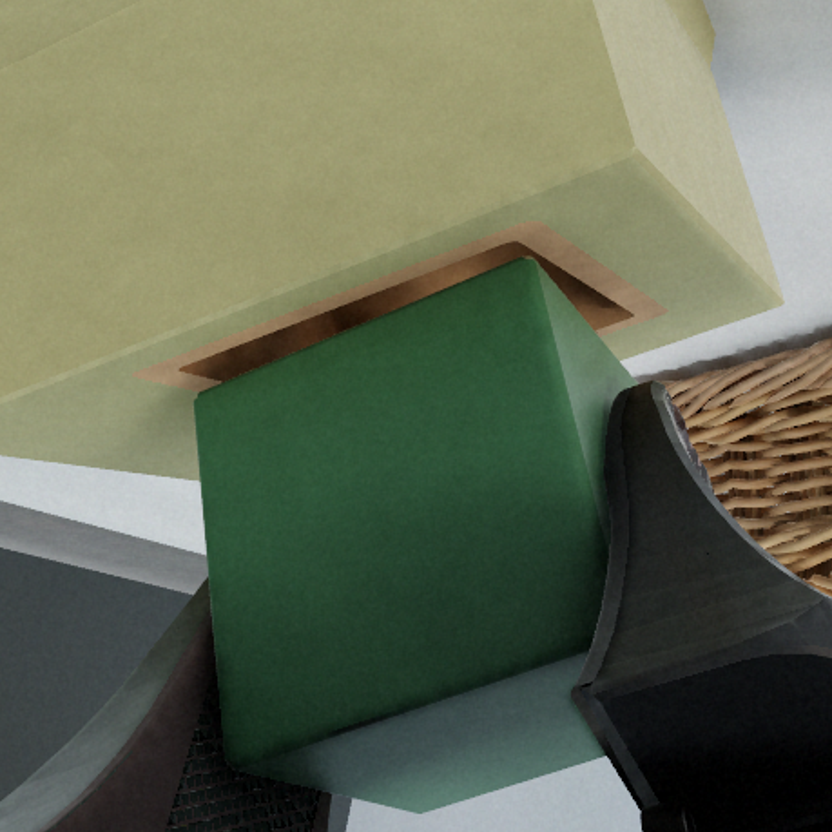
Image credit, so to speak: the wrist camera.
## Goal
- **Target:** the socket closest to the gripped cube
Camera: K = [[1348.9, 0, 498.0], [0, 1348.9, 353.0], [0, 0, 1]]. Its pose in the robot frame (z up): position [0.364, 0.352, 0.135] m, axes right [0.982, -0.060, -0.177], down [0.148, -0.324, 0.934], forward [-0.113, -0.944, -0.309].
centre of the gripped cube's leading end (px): [437, 394]
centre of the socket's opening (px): [422, 340]
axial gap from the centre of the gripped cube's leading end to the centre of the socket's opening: 8.8 mm
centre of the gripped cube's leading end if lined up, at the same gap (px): [436, 398]
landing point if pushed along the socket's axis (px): [423, 336]
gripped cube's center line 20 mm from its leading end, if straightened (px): [470, 530]
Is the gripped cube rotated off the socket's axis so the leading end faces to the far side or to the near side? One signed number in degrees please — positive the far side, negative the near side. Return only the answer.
14
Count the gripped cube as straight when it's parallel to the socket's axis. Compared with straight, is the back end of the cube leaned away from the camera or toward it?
Toward the camera
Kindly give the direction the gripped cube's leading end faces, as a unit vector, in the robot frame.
[-0.38, -0.18, -0.91]
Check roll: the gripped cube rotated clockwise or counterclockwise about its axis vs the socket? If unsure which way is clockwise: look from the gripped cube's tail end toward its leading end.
clockwise
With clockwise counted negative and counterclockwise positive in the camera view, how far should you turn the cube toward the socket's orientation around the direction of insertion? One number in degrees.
+3°
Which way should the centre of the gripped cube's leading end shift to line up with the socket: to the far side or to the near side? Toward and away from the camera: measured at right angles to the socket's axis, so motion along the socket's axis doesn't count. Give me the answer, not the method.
far side
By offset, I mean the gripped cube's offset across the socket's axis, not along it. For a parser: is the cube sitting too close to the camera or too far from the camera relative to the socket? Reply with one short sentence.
It is too close to the camera.
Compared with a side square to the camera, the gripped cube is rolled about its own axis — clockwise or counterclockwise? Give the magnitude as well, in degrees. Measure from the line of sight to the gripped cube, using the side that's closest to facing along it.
20 deg counterclockwise
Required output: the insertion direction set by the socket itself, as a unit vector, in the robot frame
[-0.40, 0.07, -0.91]
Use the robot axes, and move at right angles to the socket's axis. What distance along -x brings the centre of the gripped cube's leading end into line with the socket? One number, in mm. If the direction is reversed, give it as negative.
0.3
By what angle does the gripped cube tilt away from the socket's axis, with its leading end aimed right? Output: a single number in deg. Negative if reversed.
1
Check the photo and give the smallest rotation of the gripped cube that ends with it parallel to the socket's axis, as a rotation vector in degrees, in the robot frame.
[13, 1, -6]
